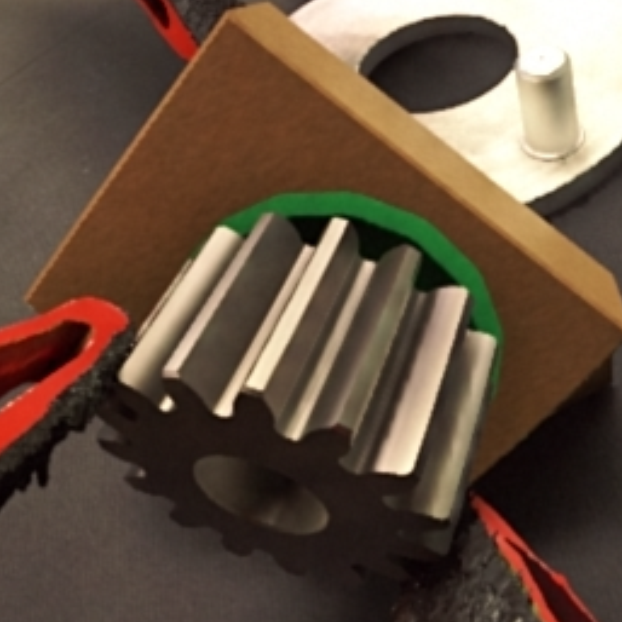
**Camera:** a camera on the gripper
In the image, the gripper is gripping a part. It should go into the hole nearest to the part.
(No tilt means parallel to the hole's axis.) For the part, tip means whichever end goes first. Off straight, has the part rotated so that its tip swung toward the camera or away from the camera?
Toward the camera

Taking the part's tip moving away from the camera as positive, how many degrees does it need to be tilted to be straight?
24°

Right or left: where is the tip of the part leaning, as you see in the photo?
right

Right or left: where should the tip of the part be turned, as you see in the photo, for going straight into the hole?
left

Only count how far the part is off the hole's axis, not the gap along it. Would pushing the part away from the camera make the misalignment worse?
No

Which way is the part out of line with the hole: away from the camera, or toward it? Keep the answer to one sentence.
It is out of line toward the camera.

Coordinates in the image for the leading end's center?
[335, 336]

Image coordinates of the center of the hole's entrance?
[329, 351]

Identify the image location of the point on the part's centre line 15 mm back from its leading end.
[293, 427]

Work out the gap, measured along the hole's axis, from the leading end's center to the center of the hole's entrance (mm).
13 mm

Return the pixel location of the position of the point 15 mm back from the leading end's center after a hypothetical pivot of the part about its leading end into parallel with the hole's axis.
[311, 394]

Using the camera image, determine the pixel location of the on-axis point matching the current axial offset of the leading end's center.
[310, 396]

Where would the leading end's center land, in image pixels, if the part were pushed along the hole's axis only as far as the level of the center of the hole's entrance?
[352, 295]

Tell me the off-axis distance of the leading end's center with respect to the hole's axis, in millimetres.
10 mm
